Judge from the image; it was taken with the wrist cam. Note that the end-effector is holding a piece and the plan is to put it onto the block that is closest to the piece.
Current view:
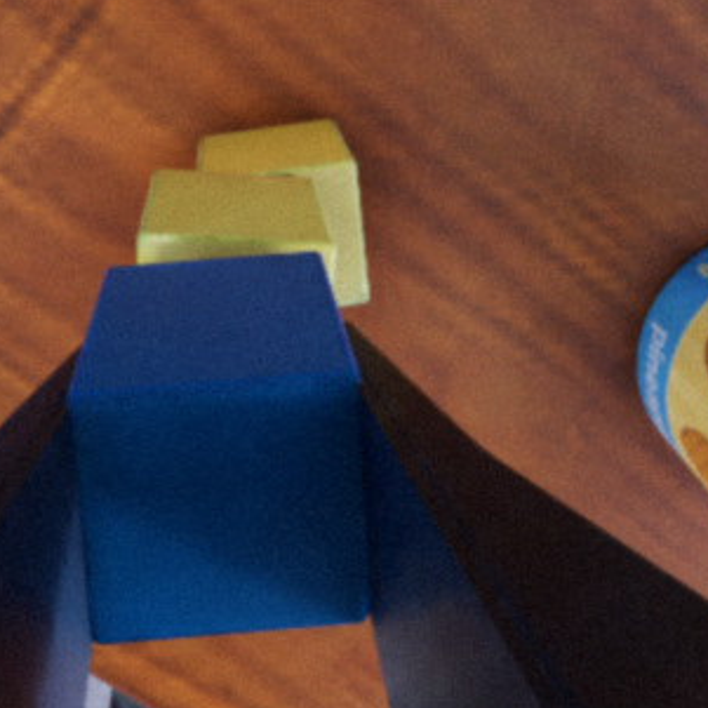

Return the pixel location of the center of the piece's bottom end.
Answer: x=221, y=357
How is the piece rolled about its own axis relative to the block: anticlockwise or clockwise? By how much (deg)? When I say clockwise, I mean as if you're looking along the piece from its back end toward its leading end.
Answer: 6° anticlockwise
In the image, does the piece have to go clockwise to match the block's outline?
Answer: Yes.
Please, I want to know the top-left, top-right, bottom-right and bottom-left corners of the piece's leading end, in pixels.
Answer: x=104, y=264, x=321, y=248, x=330, y=444, x=125, y=462
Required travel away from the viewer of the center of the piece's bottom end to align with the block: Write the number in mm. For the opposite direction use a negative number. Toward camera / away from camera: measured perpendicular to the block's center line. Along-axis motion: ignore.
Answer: +1.8
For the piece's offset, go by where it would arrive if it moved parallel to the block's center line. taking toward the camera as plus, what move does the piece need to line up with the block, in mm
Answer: -1.8 mm
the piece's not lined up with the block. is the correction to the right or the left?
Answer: to the right
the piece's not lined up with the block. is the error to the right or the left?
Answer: to the left
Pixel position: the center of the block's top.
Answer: x=233, y=334
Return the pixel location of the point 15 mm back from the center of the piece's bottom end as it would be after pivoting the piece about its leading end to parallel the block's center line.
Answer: x=221, y=429
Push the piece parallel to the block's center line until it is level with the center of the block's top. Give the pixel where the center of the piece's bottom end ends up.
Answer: x=220, y=324
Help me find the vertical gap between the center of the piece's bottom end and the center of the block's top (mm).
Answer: 8.7
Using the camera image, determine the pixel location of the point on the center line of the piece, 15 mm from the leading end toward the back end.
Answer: x=222, y=427
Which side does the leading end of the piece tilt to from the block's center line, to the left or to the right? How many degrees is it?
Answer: 0°
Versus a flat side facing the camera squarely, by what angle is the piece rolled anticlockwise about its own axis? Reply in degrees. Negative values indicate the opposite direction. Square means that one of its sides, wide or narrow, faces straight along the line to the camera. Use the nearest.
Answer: +3
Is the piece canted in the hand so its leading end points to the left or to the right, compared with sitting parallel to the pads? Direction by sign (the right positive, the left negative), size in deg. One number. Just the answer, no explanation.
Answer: 0
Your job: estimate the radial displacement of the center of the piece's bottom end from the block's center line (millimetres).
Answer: 2.6
